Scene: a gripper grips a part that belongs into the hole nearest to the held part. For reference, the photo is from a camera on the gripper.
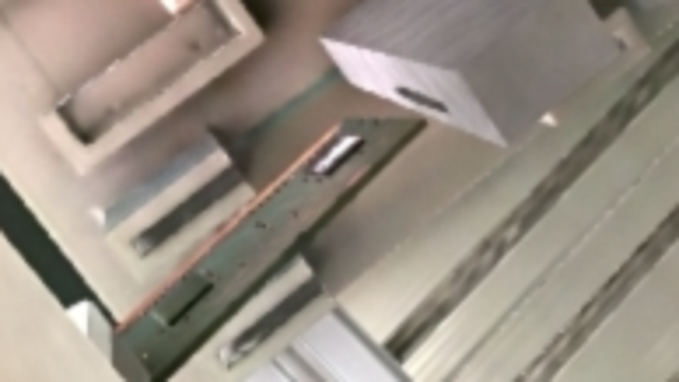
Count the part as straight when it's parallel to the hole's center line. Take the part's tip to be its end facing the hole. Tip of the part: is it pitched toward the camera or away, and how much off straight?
Away, 13°
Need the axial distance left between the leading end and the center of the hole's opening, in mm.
12 mm
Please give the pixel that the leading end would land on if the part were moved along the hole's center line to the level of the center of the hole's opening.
[432, 81]
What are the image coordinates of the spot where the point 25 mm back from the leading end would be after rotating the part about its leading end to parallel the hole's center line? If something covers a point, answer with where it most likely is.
[275, 203]
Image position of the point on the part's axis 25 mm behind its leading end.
[286, 211]
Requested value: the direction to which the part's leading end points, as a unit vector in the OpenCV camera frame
[0.71, -0.58, 0.40]
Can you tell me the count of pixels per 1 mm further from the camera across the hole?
1.0
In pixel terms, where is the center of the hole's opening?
[418, 98]
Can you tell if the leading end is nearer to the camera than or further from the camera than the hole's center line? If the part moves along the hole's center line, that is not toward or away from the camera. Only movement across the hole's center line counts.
nearer
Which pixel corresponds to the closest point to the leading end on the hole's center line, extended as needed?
[374, 132]
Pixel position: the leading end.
[383, 120]
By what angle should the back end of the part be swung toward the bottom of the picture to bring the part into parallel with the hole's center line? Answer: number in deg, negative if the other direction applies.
-5
